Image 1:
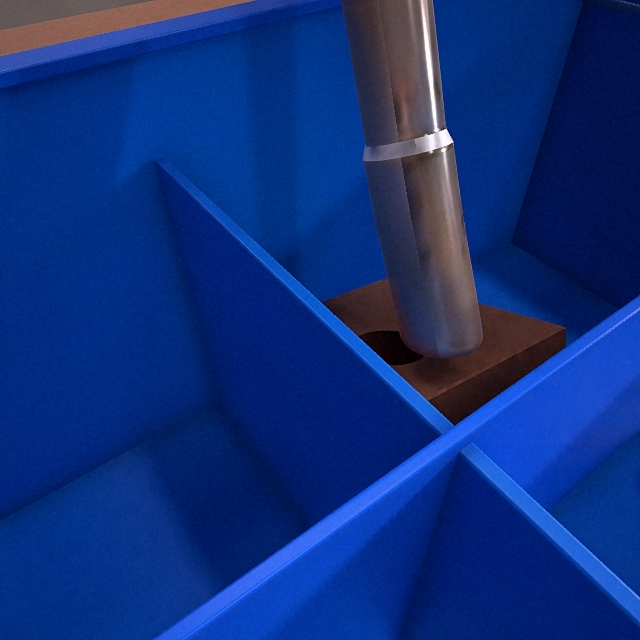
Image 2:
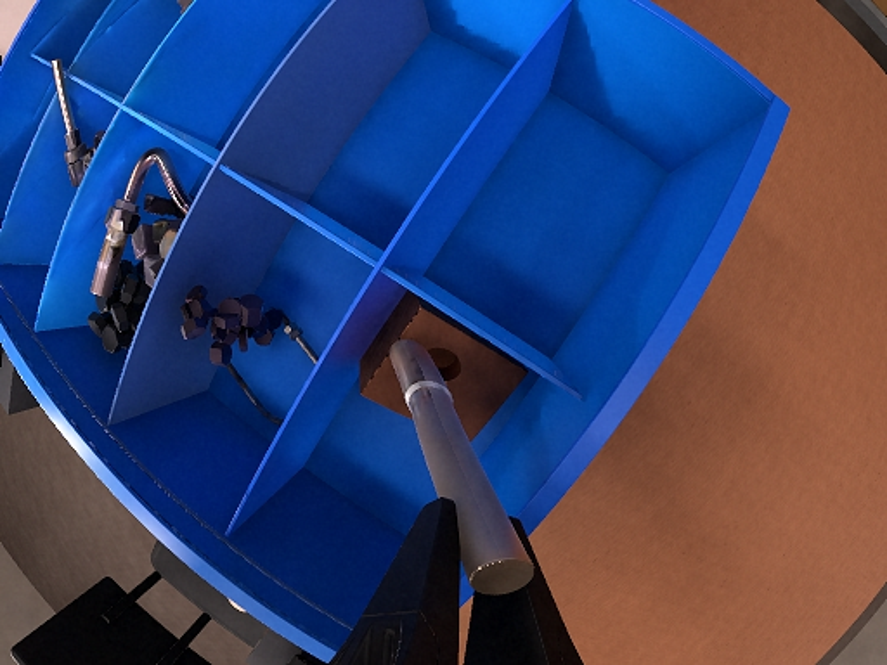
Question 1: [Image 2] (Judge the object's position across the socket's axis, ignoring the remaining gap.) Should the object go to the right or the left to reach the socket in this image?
The right
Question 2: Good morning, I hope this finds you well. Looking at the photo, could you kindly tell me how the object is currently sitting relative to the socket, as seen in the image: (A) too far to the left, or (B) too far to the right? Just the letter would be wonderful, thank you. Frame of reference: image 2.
A
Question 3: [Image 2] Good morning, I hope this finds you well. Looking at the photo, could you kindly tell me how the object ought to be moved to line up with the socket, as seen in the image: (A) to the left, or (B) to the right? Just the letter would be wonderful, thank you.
B
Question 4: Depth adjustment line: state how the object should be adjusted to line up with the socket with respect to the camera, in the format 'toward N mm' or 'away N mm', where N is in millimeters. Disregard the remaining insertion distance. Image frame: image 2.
away 15.3 mm
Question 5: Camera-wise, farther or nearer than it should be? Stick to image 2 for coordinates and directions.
Nearer
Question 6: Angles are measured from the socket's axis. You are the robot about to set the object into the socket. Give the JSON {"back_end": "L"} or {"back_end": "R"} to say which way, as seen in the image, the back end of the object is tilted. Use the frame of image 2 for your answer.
{"back_end": "R"}
